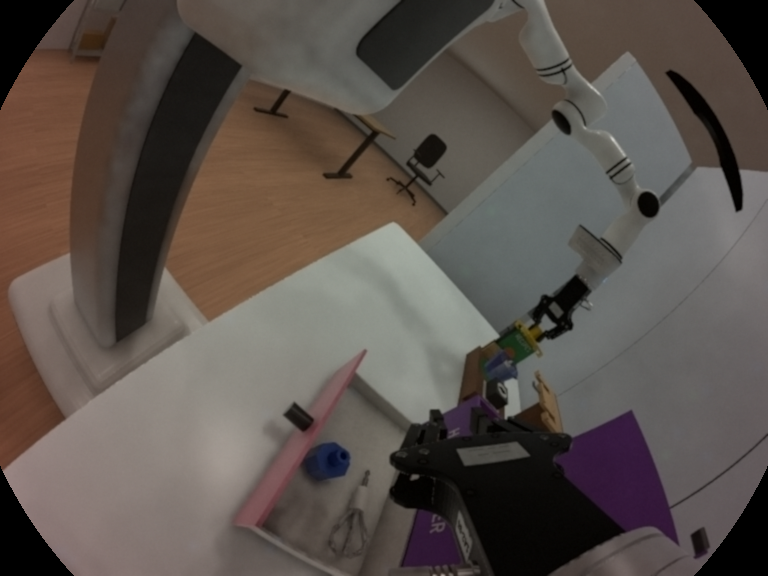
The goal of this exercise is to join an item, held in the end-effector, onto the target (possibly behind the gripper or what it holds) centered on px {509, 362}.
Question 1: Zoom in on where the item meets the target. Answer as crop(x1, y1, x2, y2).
crop(450, 310, 550, 410)
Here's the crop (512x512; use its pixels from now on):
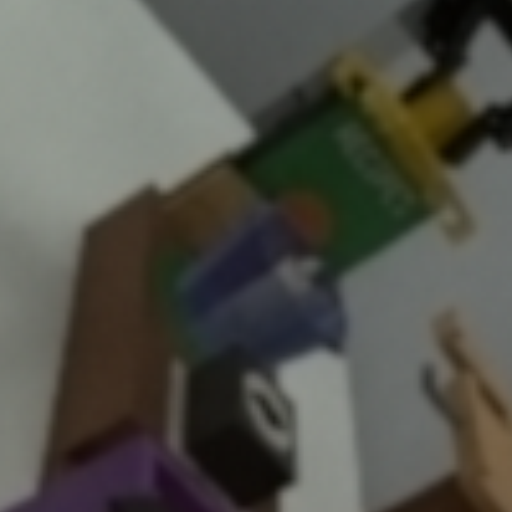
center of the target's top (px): (304, 270)
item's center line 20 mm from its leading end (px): (432, 128)
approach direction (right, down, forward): [-0.66, 0.60, 0.46]
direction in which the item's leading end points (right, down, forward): [-0.78, 0.58, 0.23]
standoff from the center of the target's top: 55.9 mm
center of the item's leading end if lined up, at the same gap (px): (418, 196)
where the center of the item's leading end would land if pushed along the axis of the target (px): (278, 233)

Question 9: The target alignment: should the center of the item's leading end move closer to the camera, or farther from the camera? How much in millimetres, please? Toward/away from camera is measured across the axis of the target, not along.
Unclear from this view: probably between 18.0 mm closer and 13.0 mm farther. A closer look or another angle would help.

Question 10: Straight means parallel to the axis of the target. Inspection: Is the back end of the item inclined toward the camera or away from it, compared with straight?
The back end is inclined 15° away from the camera.

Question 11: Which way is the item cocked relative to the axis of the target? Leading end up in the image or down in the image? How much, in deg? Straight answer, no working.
1 degree down
